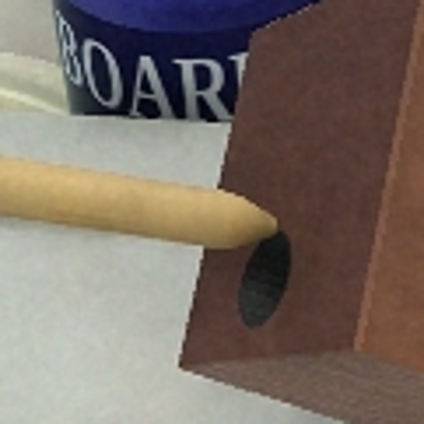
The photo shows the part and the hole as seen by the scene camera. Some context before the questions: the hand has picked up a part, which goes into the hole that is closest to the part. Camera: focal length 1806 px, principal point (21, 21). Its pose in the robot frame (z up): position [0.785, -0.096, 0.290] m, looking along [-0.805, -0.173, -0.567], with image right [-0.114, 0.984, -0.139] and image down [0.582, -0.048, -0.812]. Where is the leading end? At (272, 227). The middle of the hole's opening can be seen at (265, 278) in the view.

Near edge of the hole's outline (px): (284, 286)
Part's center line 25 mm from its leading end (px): (32, 190)
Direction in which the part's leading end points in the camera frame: [0.94, 0.17, 0.30]
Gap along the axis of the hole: 1.4 mm
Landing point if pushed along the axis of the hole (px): (284, 231)
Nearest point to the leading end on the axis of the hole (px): (253, 274)
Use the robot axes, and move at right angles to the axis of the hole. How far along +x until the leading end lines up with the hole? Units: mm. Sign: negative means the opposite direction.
+2.7
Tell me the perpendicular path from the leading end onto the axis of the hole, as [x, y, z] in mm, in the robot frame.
[2.7, -2.1, -3.7]
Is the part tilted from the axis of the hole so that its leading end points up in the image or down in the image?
Up
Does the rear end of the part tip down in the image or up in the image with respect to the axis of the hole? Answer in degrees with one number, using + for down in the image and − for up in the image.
+10
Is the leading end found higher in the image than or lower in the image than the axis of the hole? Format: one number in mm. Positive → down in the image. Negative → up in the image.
-5.0
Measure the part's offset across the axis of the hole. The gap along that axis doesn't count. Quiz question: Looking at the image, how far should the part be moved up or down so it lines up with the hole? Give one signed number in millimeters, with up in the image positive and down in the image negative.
-5.0 mm
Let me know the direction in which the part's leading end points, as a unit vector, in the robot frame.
[-0.25, 0.86, -0.44]
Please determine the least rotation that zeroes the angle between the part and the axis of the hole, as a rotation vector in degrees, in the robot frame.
[-7, -5, -5]
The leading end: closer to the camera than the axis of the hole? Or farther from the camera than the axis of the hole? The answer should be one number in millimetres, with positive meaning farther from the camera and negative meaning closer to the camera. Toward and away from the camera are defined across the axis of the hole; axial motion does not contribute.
-0.7
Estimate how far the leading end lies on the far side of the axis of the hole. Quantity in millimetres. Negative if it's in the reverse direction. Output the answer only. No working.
-0.7
